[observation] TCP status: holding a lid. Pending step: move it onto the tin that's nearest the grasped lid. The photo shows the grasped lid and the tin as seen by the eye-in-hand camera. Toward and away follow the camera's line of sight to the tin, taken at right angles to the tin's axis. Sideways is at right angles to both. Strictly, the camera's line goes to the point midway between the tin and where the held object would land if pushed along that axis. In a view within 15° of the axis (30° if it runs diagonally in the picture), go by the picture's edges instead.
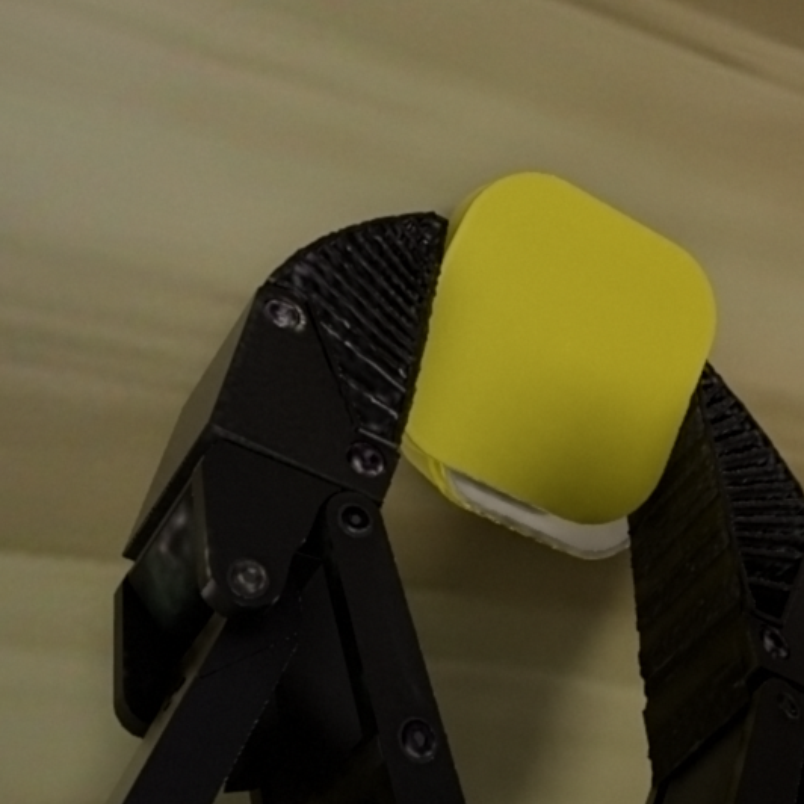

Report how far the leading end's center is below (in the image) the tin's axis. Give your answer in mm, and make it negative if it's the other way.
-9.9

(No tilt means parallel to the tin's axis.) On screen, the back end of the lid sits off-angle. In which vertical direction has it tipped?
Up

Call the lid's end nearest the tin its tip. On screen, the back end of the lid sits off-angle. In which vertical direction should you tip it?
Down

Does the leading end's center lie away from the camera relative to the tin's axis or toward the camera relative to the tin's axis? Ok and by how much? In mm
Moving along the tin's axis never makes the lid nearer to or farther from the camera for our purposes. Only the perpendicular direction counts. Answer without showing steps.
21.5 mm toward

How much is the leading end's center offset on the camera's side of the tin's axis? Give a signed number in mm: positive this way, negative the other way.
21.5

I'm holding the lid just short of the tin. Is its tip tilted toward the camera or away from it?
Away from the camera.

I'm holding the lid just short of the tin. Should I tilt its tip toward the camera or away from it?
Toward the camera.

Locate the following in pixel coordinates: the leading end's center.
(545, 344)

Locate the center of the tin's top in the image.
(581, 414)

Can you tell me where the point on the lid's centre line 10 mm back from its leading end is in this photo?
(564, 345)

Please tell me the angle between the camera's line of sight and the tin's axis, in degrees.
28

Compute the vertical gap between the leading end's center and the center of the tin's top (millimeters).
15.8

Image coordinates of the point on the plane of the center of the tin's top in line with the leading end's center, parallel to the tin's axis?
(514, 333)
